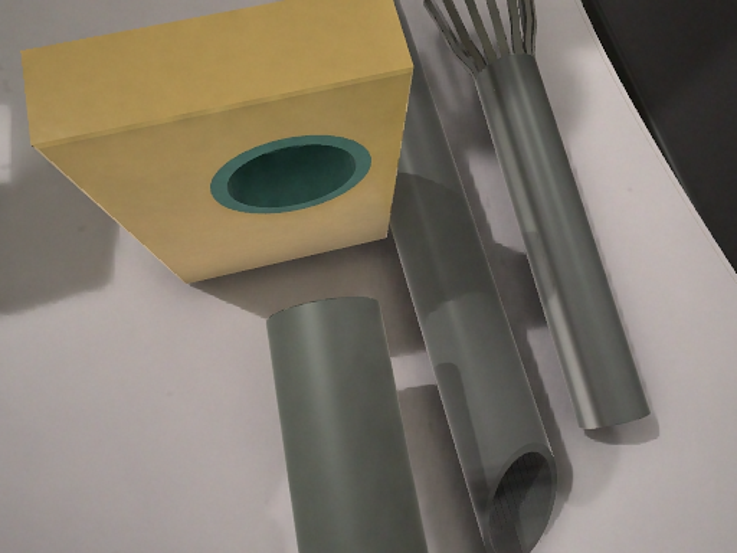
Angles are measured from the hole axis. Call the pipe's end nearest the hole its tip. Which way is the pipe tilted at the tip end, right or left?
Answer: Right
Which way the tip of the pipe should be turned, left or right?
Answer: It should be turned to the left.
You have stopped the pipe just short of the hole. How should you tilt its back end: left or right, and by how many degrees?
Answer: Right, 3.5°
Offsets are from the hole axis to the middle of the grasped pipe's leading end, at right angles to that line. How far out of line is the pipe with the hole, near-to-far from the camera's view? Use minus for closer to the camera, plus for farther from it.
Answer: +8 mm
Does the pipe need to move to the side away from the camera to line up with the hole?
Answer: No
